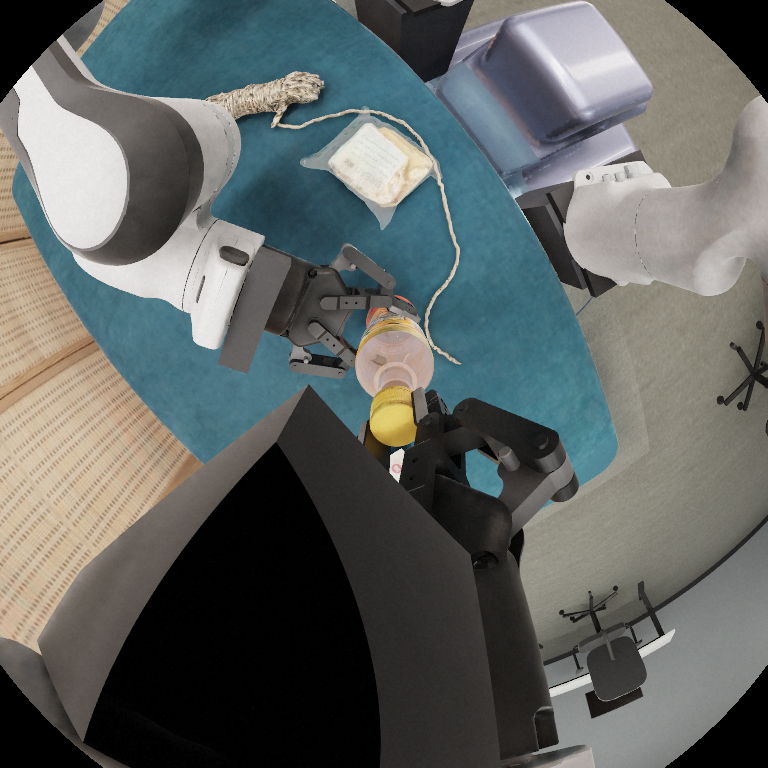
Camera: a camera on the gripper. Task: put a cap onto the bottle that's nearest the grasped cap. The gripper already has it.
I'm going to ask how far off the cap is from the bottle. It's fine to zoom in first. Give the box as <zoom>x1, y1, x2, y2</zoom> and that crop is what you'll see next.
<zoom>360, 350, 460, 450</zoom>
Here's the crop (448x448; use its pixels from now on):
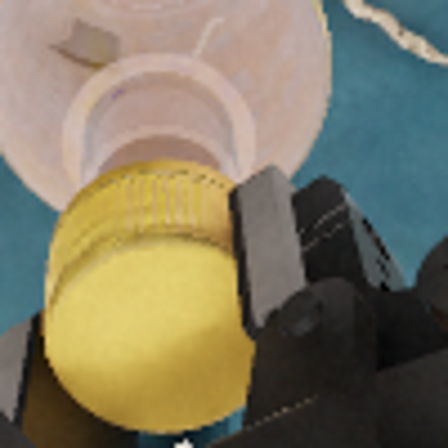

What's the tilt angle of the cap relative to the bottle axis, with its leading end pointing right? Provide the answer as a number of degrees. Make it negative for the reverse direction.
0

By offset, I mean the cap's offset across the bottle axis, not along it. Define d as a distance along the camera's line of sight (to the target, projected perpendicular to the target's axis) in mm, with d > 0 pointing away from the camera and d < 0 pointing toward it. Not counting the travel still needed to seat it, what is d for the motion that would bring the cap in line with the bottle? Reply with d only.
6

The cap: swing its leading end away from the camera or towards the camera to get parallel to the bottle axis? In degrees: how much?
1° towards

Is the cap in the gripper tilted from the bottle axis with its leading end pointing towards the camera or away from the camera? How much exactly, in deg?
1° away

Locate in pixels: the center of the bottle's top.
[161, 199]

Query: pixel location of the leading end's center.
[162, 261]

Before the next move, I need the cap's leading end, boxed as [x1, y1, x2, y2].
[49, 159, 274, 356]

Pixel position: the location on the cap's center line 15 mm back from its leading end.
[163, 318]

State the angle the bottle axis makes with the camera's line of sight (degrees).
27

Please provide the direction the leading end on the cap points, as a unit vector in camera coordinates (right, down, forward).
[0.03, -0.41, 0.91]

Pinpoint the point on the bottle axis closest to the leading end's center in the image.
[163, 297]

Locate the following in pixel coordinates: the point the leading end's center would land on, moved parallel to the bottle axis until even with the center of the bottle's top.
[160, 166]

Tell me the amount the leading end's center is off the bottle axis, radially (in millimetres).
6
